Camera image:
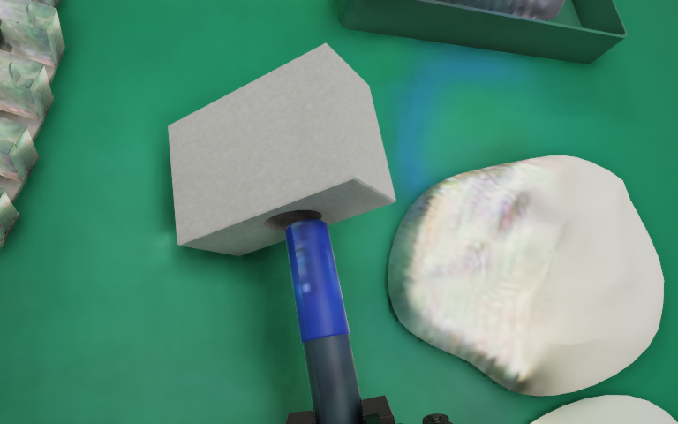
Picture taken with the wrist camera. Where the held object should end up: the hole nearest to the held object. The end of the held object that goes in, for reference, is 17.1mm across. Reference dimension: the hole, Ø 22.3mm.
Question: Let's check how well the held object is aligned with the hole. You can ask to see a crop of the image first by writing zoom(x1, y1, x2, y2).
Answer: zoom(200, 150, 420, 370)
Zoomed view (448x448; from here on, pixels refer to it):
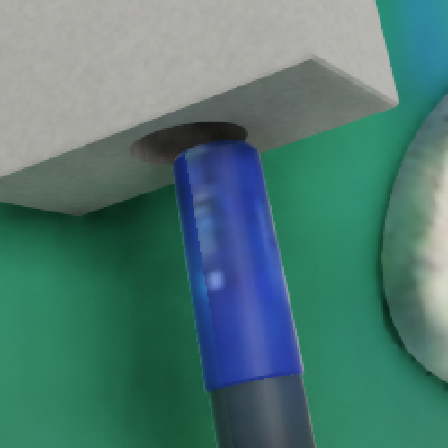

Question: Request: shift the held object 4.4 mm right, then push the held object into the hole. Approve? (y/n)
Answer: No. That move goes the wrong way. Shift the held object 4.4 mm left. Then slide it straight in.
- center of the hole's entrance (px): x=188, y=143
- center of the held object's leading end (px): x=214, y=153
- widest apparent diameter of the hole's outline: 120 px
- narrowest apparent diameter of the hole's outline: 37 px
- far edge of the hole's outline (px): x=192, y=161
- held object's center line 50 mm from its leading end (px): x=263, y=429
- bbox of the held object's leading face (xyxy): [170, 137, 257, 168]
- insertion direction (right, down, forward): [-0.18, -0.93, 0.31]
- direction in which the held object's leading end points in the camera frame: [-0.19, -0.93, 0.32]
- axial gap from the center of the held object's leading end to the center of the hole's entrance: 2.8 mm
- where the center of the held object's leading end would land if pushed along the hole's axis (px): x=212, y=139
